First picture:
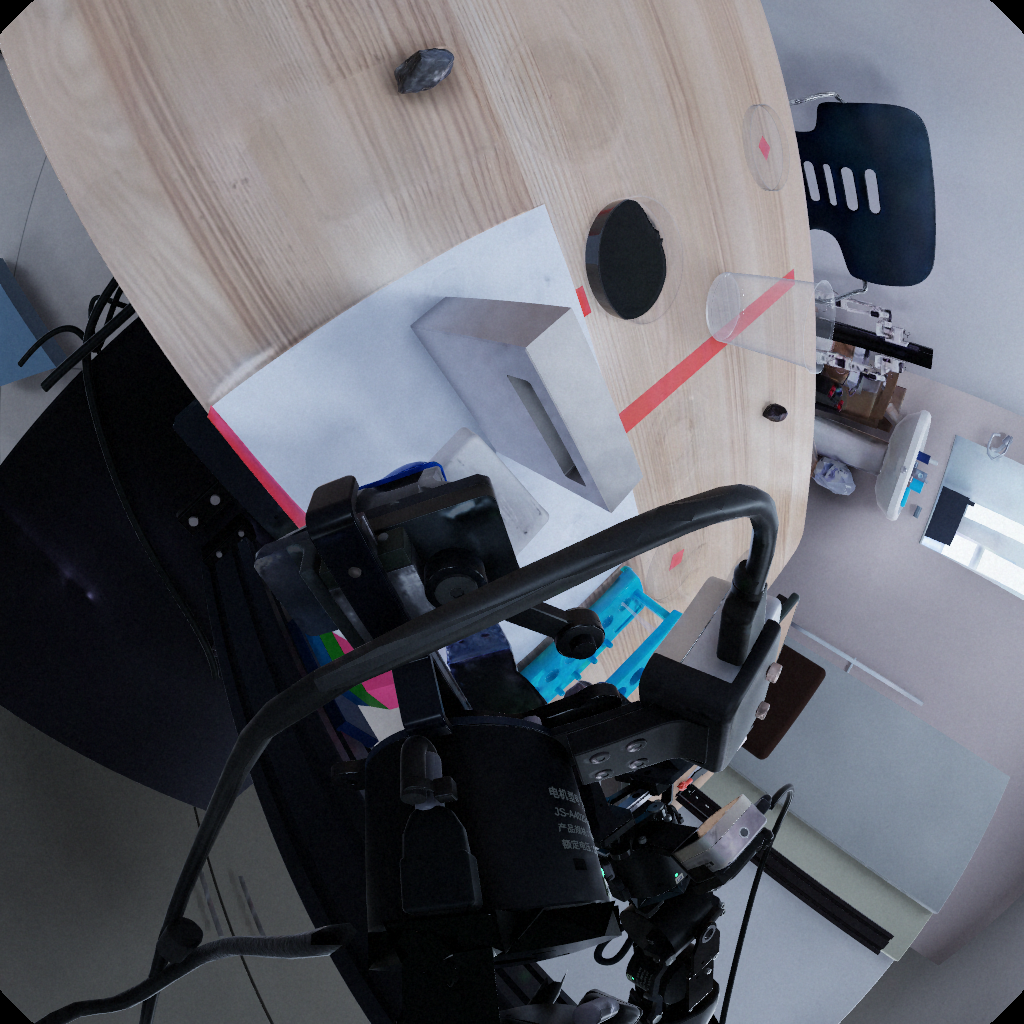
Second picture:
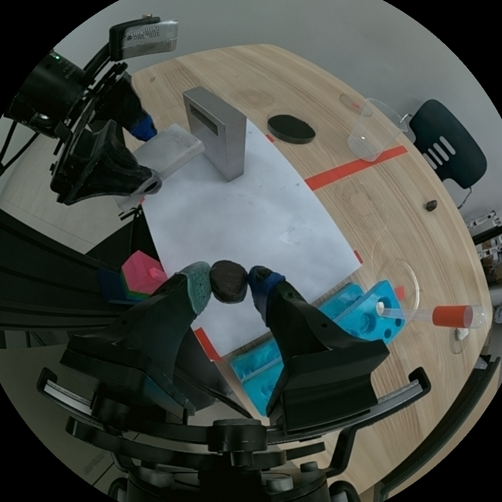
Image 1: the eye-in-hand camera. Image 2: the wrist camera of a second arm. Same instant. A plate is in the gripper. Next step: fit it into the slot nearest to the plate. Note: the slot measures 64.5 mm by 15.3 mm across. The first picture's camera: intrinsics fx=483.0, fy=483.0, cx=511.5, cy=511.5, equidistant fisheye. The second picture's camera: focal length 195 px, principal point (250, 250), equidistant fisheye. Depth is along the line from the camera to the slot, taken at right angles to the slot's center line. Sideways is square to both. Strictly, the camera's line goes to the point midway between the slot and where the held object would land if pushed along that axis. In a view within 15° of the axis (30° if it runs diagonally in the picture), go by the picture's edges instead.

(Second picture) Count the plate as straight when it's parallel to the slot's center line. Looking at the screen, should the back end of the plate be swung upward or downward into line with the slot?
upward
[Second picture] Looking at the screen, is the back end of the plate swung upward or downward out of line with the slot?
downward
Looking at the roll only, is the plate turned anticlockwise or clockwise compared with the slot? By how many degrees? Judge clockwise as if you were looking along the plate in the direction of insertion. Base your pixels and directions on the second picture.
Anticlockwise, 4°
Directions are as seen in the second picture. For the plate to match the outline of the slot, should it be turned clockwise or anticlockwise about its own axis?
Clockwise
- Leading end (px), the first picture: (511, 473)
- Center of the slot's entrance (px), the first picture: (549, 434)
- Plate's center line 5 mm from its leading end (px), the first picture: (503, 481)
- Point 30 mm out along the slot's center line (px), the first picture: (501, 483)
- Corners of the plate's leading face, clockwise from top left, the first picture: (464, 424), (478, 431), (553, 517), (538, 507)
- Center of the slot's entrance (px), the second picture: (202, 118)
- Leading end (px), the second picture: (189, 134)
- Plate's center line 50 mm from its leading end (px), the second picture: (151, 161)
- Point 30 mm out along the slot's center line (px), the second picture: (178, 129)
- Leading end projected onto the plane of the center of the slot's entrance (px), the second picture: (206, 127)
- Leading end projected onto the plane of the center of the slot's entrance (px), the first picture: (543, 440)
